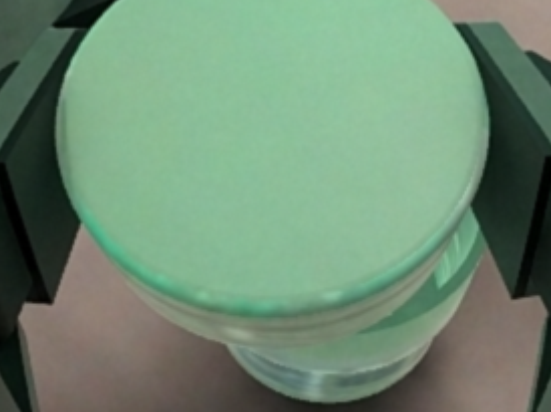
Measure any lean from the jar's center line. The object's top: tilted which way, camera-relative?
Toward the camera.
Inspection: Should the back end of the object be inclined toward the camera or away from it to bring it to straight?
The back end should be inclined 8.8° away from the camera.
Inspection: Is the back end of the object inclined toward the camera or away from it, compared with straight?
The back end is inclined 8.8° toward the camera.
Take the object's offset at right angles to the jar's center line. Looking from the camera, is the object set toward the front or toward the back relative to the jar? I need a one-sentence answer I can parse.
It is set toward the front.
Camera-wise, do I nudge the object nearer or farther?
farther
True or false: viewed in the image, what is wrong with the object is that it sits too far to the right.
False
